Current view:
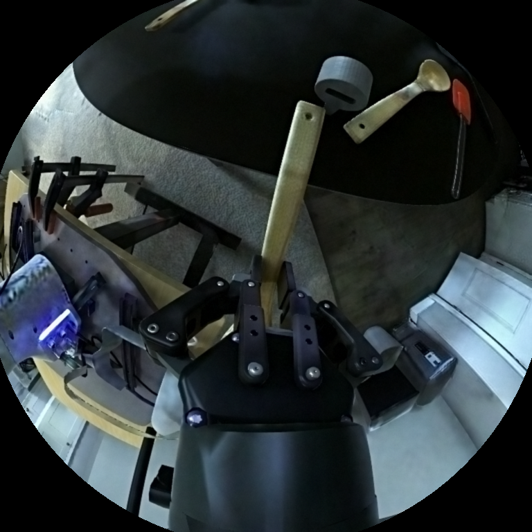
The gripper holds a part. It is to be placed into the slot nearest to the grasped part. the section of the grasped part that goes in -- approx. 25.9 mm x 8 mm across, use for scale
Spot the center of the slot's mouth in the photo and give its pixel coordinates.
(340, 96)

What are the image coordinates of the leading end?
(311, 105)

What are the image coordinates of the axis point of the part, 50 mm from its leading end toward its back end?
(299, 150)

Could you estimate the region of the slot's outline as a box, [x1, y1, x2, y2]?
[324, 86, 357, 105]

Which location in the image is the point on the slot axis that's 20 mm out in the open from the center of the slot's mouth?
(335, 112)

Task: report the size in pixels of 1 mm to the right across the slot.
1.2

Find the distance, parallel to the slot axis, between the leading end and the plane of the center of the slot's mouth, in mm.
13.9 mm

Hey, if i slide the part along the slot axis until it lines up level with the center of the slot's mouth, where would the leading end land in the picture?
(315, 94)

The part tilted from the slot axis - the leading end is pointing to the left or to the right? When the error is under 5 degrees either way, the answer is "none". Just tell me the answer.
none

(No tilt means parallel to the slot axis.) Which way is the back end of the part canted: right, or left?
It's canted right.

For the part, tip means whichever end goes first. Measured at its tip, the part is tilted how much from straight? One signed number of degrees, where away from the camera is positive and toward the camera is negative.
+4°

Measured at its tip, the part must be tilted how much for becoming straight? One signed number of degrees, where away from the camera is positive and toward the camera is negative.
-4°

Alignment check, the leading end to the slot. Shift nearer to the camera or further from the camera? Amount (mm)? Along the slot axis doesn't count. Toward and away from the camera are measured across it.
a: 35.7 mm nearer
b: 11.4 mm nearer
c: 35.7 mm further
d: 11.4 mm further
b
